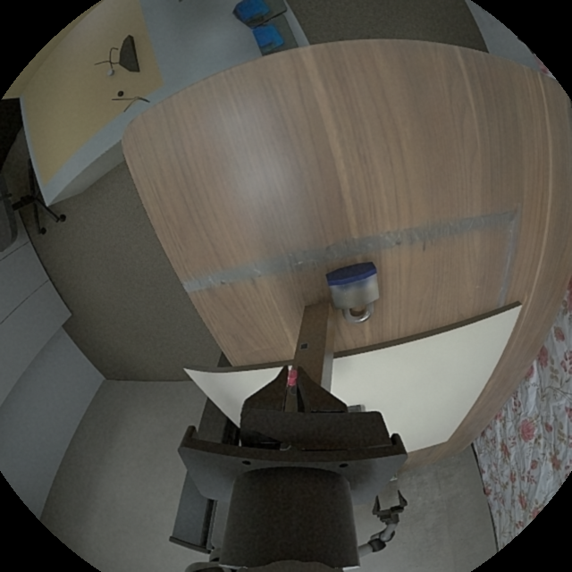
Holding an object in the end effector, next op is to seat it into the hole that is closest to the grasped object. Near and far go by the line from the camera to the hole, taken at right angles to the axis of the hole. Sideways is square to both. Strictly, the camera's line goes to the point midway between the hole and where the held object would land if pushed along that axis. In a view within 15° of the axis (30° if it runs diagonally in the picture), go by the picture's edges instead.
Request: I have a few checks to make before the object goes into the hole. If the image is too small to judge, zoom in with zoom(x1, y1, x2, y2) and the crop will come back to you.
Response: zoom(240, 330, 340, 430)
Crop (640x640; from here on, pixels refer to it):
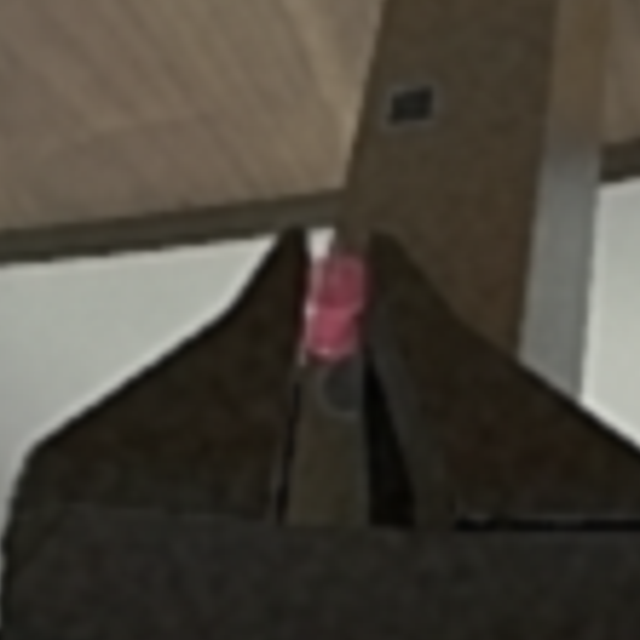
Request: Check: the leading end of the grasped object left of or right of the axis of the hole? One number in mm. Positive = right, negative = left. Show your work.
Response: Leading end at (328,335), hole at (357,381)
Gap along the axis ≈ 11.4 mm
Pushed straight in, it lands at (358,379)
Its miss has a component of 2.3 px right
Scale that way ≈ 7.38 px/mm
Offset = 2.3 / 7.38 = 0.3 mm
So: 0.3
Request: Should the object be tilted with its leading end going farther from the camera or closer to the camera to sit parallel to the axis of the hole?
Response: Closer
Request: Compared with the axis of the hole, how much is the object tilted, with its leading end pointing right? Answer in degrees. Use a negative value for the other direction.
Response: -20
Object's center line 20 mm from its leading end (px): (339,250)
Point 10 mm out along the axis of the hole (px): (330,343)
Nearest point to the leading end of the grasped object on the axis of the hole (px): (327,337)
